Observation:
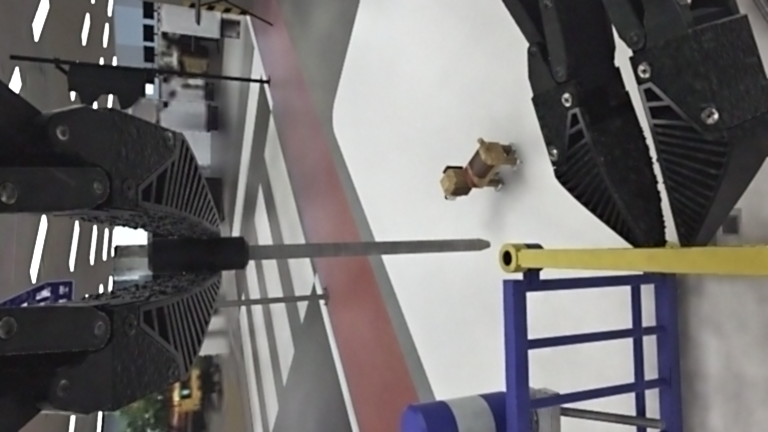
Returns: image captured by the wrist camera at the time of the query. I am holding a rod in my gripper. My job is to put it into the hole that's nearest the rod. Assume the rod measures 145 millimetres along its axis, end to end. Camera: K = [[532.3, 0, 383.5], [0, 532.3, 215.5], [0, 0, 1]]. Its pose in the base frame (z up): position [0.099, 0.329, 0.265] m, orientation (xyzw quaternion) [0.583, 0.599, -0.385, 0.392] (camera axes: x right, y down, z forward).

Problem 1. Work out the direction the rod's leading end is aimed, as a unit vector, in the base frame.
[-0.01, 0.01, -1.00]

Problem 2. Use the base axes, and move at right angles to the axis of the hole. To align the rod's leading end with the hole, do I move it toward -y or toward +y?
+y

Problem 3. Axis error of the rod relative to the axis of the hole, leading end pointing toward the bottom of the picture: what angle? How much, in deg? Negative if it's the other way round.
-1

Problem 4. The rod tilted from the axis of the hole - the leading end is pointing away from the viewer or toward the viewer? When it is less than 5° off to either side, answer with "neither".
neither

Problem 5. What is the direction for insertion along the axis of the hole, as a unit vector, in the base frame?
[0.00, 0.00, -1.00]

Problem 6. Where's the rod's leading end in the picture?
(488, 244)

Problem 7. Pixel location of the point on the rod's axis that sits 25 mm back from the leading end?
(441, 246)

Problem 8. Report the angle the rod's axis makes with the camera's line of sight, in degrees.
56°

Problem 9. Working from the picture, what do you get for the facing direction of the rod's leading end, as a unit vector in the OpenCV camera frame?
[0.92, -0.01, 0.39]

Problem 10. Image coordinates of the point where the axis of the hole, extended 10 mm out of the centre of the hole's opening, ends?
(489, 258)

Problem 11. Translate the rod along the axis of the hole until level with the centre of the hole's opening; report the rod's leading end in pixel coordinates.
(504, 244)
